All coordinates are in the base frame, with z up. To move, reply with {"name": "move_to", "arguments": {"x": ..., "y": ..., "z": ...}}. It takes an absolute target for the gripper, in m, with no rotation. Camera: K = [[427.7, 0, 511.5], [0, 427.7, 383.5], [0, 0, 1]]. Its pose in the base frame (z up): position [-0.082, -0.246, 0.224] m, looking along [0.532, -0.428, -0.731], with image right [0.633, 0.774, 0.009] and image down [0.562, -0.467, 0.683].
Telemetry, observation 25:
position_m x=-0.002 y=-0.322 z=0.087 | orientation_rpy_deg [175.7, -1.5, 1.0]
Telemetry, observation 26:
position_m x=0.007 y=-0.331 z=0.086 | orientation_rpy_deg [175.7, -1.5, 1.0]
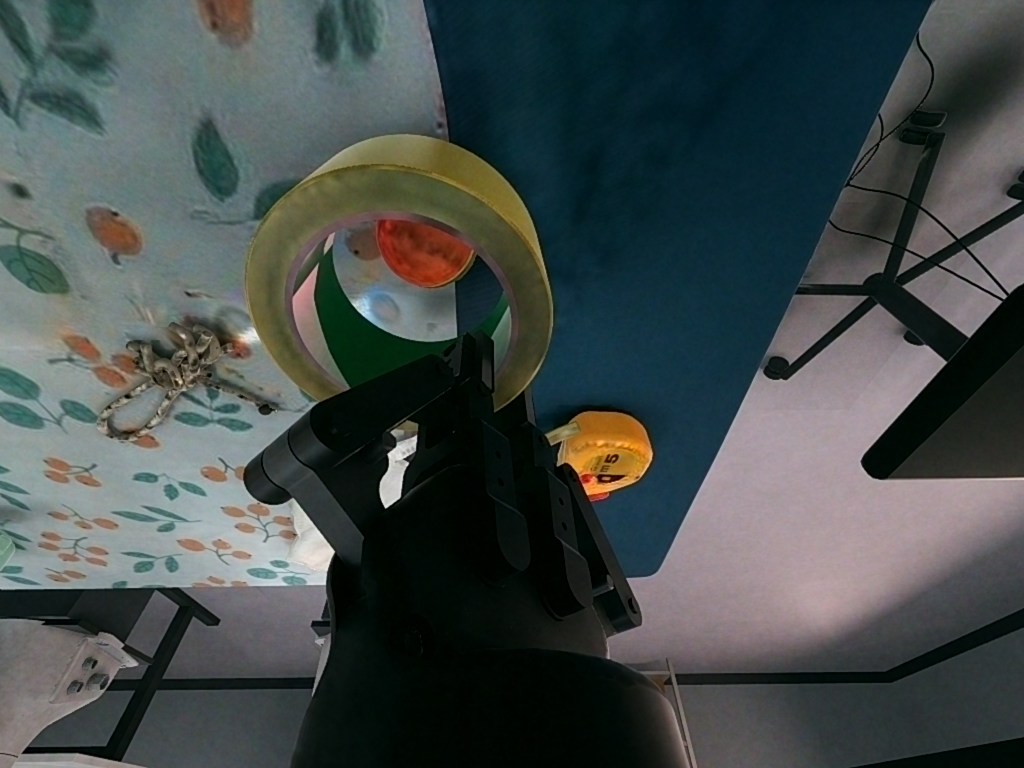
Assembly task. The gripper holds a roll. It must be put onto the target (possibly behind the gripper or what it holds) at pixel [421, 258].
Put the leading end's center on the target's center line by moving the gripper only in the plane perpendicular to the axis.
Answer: {"name": "move_to", "arguments": {"x": 0.005, "y": -0.330, "z": 0.086}}

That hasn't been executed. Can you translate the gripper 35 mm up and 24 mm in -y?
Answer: {"name": "move_to", "arguments": {"x": 0.007, "y": -0.355, "z": 0.121}}
